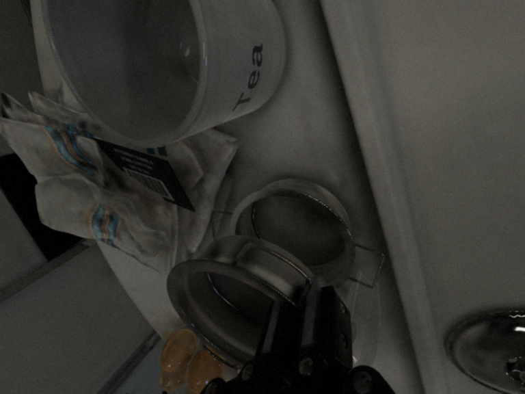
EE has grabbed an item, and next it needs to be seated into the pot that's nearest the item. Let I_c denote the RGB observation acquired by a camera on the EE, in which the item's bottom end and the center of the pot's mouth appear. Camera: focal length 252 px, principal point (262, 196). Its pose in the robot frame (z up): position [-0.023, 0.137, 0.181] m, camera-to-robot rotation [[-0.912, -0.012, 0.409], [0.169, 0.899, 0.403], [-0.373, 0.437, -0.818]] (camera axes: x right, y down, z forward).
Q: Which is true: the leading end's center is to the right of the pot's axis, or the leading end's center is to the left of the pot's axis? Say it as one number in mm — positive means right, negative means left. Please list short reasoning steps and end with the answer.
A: Leading end at (260, 285), pot at (286, 248)
Gap along the axis ≈ 38.9 mm
Pushed straight in, it lands at (280, 249)
Its miss has a component of 5.2 px left
Scale that way ≈ 1.33 px/mm
Offset = 5.2 / 1.33 = 3.9 mm
=> -3.9
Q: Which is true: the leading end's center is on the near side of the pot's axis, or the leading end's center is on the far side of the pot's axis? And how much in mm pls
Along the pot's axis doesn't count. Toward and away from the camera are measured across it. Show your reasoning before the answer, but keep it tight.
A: Leading end at (260, 285), pot at (286, 248)
Gap along the axis ≈ 38.9 mm
Pushed straight in, it lands at (280, 249)
Its miss has a component of 4.0 px to the far side
Scale that way ≈ 0.98 px/mm
Offset = 4.0 / 0.98 = 4.1 mm
=> Far side, 4.1 mm
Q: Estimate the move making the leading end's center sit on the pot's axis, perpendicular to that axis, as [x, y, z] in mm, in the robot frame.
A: [-5.4, -1.6, 0.0]
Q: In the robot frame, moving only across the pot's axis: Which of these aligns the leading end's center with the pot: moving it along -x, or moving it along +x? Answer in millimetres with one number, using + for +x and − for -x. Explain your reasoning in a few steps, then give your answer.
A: Move right ≈ 3.9 mm, along [-0.88, 0.48, 0.00]
Move to the far side ≈ -4.0 mm, along [0.48, 0.88, 0.00]
x: 3.9 × -0.88 + -4.0 × 0.48 = -5.4 mm
=> -5.4
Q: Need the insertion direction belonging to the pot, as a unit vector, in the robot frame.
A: [0.00, 0.00, -1.00]
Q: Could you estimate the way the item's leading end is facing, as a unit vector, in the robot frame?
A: [-0.05, -0.08, -1.00]
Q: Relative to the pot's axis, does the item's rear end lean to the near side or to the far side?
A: Far side
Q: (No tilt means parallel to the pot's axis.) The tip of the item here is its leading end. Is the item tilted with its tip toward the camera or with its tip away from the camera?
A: It's tilted 6° with its tip toward the camera.
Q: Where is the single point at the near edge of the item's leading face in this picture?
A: (280, 245)
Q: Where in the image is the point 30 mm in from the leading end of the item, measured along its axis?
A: (238, 328)
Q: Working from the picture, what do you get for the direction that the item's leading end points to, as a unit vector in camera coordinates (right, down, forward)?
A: [0.40, -0.51, 0.76]
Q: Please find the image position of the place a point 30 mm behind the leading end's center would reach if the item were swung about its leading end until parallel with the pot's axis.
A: (240, 325)
